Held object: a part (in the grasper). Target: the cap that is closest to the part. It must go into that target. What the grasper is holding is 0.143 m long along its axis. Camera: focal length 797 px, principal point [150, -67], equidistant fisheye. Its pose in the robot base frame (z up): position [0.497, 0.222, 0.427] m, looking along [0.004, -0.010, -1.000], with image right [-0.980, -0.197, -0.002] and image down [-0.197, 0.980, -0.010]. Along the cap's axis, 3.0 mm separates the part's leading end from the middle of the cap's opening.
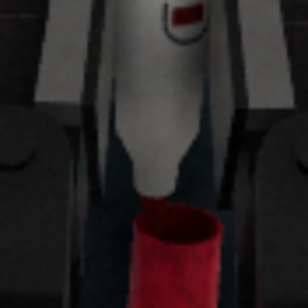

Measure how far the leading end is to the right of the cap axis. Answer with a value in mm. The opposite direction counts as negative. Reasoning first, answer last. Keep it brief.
Leading end at [153, 216], cap at [178, 224]
Gap along the axis ≈ 3.0 mm
Pushed straight in, it lands at [152, 232]
Its miss has a component of 24.8 px to the left
Scale that way ≈ 6.04 px/mm
Offset = 24.8 / 6.04 = 4.1 mm
So: -4.1
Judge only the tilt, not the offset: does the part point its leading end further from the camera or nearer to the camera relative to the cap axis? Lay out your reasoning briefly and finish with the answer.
Leading end at [153, 216]
30 mm back along its center line: [160, 49]
If it were straight, that would be at [161, 41]
The difference has a component of 7.0 px nearer to the camera
At about 1.93 px/mm, that's 7.0 / 1.93 = 3.6 mm
Its back end leans asin(3.6 / 30) = 7° that way, so its leading end points further from the camera
So: further
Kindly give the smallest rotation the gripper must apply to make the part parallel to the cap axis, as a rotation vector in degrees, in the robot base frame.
[7, 1, 0]
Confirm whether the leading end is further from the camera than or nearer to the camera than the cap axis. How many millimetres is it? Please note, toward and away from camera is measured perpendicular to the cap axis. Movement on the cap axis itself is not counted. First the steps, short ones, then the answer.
Leading end at [153, 216], cap at [178, 224]
Gap along the axis ≈ 3.0 mm
Pushed straight in, it lands at [152, 232]
Its miss has a component of 9.4 px nearer to the camera
Scale that way ≈ 2.93 px/mm
Offset = 9.4 / 2.93 = 3.2 mm
So: nearer, 3.2 mm
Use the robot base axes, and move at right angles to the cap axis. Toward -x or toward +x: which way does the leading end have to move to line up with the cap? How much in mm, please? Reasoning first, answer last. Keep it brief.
Move to the right ≈ 4.1 mm, along [-0.99, -0.15, 0.03]
Move further from the camera ≈ 3.2 mm, along [-0.01, -0.16, -0.99]
x: 4.1 × -0.99 + 3.2 × -0.01 = -4.1 mm
So: -x, 4.1 mm
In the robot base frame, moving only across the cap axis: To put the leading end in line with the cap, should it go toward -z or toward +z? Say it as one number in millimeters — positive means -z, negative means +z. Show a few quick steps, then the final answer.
Move to the right ≈ 4.1 mm, along [-0.99, -0.15, 0.03]
Move further from the camera ≈ 3.2 mm, along [-0.01, -0.16, -0.99]
z: 4.1 × 0.03 + 3.2 × -0.99 = -3.0 mm
So: 3.0
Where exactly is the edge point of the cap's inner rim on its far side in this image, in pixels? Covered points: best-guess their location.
[178, 206]
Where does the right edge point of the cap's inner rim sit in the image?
[216, 225]
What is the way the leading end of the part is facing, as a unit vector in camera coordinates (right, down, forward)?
[-0.03, 0.96, 0.27]
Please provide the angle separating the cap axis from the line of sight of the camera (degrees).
61°
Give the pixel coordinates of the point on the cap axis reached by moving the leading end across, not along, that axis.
[179, 208]
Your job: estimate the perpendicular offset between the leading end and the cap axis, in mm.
5.2 mm
